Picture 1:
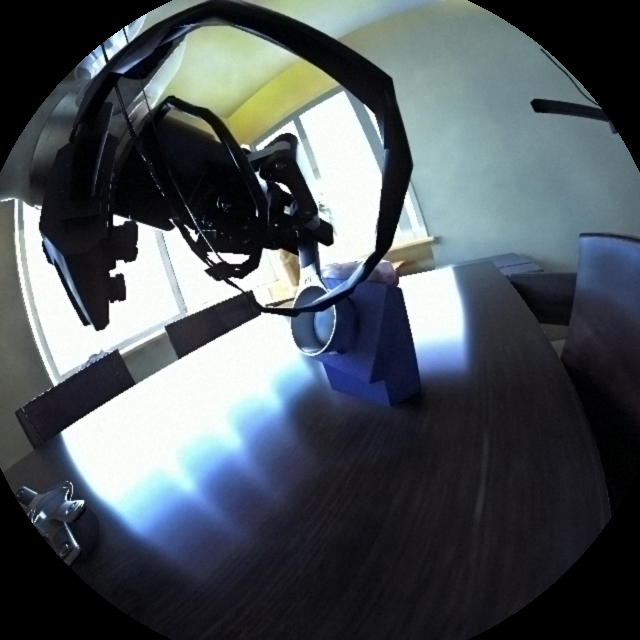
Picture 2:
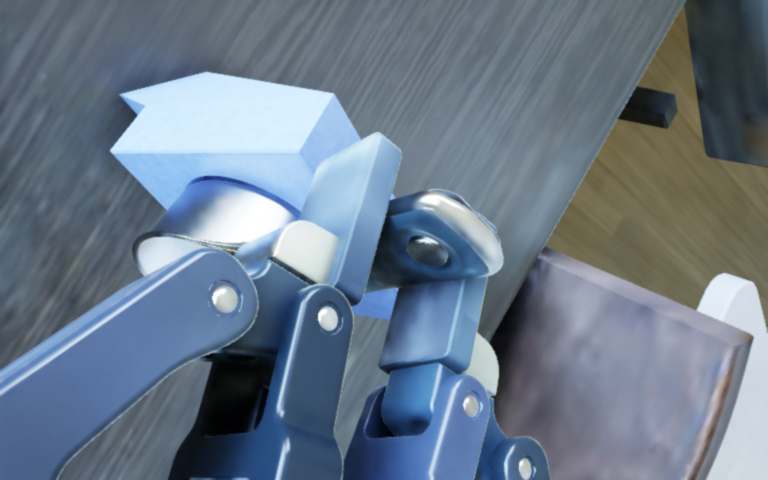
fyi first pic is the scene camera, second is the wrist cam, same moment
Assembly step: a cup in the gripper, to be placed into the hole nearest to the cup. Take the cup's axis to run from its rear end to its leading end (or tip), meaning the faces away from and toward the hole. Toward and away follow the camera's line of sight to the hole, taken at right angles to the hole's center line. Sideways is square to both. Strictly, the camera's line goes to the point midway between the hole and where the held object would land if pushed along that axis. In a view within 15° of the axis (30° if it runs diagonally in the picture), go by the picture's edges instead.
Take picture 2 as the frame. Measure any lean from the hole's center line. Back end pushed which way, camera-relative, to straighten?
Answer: Away from the camera.

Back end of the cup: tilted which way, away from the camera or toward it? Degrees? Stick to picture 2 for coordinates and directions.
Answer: Toward the camera, 2°

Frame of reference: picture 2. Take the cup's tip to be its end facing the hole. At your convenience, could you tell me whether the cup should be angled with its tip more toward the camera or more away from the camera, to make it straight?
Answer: Toward

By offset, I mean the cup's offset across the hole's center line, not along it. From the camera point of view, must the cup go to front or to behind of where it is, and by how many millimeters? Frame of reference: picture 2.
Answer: To behind, 3 mm
